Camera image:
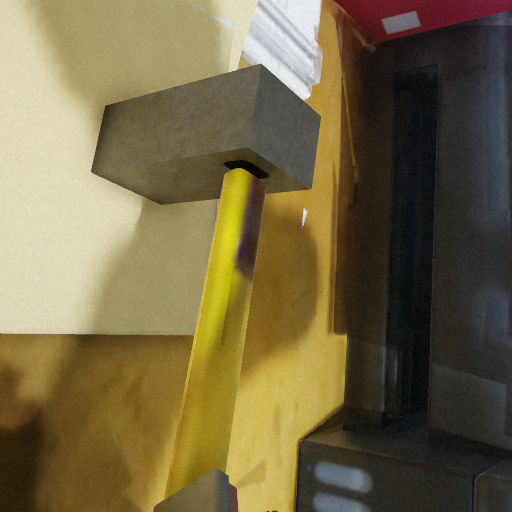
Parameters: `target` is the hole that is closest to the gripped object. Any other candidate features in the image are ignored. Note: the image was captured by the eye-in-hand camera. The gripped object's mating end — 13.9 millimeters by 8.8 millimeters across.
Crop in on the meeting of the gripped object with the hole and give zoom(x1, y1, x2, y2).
zoom(160, 100, 390, 330)
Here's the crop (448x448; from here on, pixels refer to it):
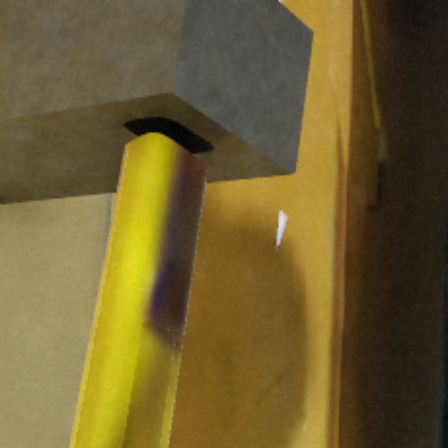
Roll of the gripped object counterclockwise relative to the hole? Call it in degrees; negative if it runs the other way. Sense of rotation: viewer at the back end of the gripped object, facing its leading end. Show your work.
Across its leading end, its midline runs from x=140, y=130 to x=195, y=167
Matched to the hole, that would run from x=145, y=127 to x=189, y=169
So it's rolled about 11° counterclockwise
Answer: 11
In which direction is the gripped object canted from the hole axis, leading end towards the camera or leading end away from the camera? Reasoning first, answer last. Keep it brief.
If it were straight, the gripped object would be seen about 70° from end-on
It's seen about 55° from end-on
Its back end leans 70 - 55 = 15° towards the camera, so its leading end points away from the camera
Answer: Away
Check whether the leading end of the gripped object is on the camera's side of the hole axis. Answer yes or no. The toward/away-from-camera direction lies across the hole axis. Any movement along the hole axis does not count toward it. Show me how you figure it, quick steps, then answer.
Leading end at x=168, y=149, hole at x=169, y=136
Gap along the axis ≈ 3.1 mm
Pushed straight in, it lands at x=171, y=131
Its miss has a component of 5.1 px towards the camera
Scale that way ≈ 2.14 px/mm
Offset = 5.1 / 2.14 = 2.4 mm
Answer: Yes
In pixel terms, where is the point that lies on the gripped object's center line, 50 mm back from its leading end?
x=122, y=426
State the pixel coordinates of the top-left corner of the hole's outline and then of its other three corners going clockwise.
x=115, y=122, x=166, y=114, x=221, y=150, x=172, y=156
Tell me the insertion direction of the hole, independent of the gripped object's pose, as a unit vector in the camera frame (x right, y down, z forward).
[0.14, -0.96, 0.22]
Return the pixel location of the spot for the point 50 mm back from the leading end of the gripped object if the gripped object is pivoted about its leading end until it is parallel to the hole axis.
x=121, y=446
